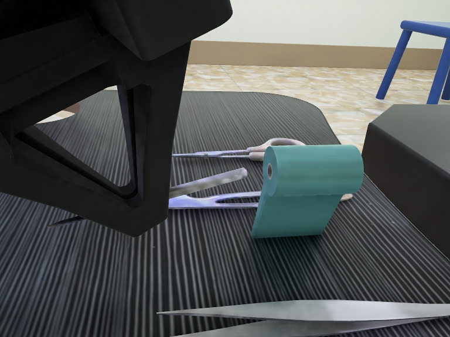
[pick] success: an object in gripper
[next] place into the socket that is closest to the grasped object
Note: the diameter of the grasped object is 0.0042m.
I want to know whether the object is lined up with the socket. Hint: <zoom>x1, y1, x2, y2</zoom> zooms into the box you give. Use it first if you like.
<zoom>160, 120, 290, 250</zoom>
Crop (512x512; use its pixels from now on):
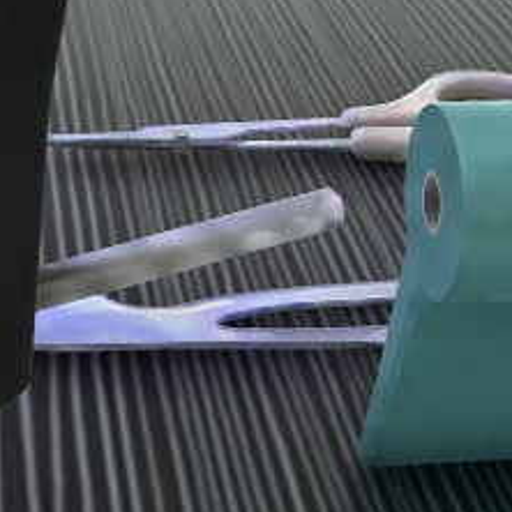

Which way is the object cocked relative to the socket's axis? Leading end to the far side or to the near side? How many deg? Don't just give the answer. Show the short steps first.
If it were straight, the object would be seen about 77° from end-on
It's seen about 62° from end-on
Its rear end leans 77 - 62 = 15° to the near side, so its leading end points to the far side
Answer: 15° to the far side

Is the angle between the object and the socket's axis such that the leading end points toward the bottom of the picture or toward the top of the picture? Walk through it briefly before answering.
Leading end at x=336, y=206
30 mm back along its center line: x=59, y=283
If it were straight, that would be at x=35, y=214
The difference has a component of 67.8 px toward the bottom of the picture
At about 10.56 px/mm, that's 67.8 / 10.56 = 6.4 mm
Its rear end leans asin(6.4 / 30) = 12° that way, so its leading end points toward the top of the picture
Answer: up
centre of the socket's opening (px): x=431, y=202
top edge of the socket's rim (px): x=431, y=175
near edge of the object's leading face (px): x=345, y=205
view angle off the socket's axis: 73°
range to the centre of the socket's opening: 15.6 cm
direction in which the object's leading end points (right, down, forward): [0.87, -0.23, 0.43]

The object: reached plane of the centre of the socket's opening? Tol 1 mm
no
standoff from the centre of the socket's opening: 9.4 mm
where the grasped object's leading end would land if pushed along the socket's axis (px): x=425, y=204
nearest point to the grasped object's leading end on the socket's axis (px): x=341, y=204
